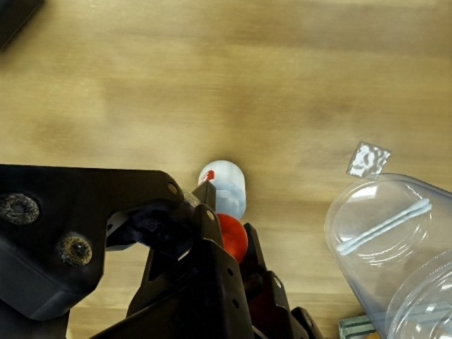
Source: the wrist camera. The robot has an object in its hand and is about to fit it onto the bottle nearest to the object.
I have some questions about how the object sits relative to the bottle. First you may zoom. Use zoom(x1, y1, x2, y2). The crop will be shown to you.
zoom(160, 170, 270, 280)
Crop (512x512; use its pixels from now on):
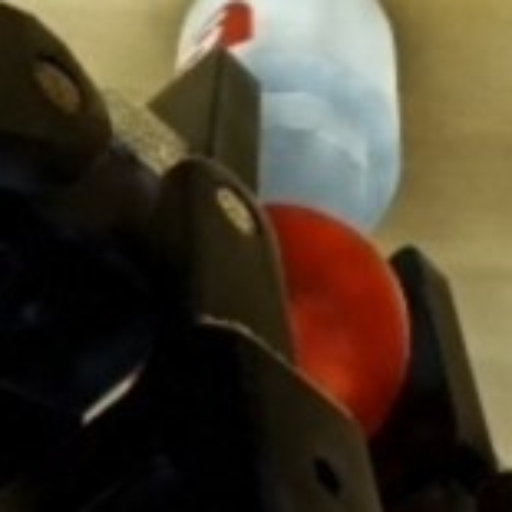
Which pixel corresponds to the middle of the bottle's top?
(280, 208)
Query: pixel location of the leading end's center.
(266, 323)
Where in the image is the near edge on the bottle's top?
(284, 124)
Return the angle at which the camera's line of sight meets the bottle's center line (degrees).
29 deg
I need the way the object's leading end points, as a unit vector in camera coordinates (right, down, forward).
[-0.02, -0.32, 0.95]
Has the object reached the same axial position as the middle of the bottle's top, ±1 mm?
No
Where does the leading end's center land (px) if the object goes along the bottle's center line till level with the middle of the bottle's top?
(271, 236)
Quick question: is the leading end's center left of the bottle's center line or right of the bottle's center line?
Left
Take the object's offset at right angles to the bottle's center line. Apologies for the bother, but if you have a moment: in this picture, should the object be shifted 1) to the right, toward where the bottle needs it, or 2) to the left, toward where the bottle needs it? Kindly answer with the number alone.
1
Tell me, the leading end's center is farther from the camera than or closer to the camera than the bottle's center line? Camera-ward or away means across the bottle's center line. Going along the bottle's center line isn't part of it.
Farther
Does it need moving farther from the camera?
No.
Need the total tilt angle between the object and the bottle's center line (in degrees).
1 deg
